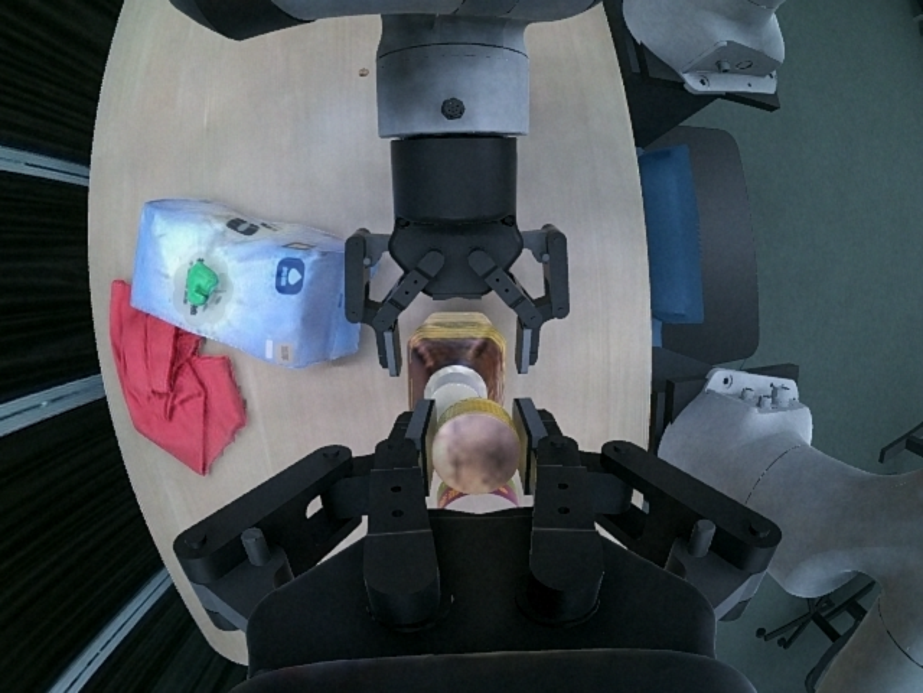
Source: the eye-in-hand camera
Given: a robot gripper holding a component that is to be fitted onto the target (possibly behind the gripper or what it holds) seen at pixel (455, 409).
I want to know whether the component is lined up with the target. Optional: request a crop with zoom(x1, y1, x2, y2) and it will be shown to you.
zoom(360, 340, 540, 520)
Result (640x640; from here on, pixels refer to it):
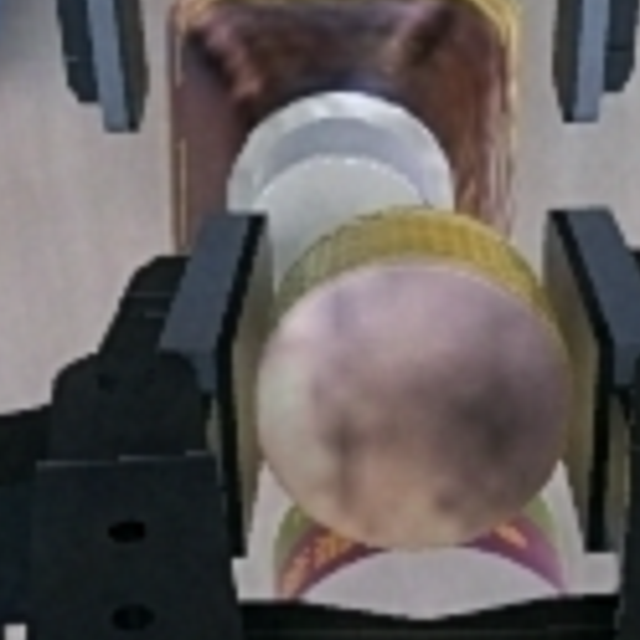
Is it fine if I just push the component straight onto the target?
Not yet. Tilt the component's back end 5.7 degrees away from the viewer, pivoting on its leading end. Move the component 0.008 m to the left and 0.004 m toward the viewer. Then push it straight on.
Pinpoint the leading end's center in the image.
[410, 345]
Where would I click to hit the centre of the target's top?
[339, 250]
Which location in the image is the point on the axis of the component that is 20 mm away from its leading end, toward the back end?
[413, 402]
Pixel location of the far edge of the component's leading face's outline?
[414, 478]
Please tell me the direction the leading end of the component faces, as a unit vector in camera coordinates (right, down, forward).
[0.02, -0.06, 1.00]
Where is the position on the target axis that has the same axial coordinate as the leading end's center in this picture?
[338, 316]
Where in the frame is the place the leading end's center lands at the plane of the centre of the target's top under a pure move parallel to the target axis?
[402, 276]
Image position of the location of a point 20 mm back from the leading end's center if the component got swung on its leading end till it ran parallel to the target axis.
[418, 421]
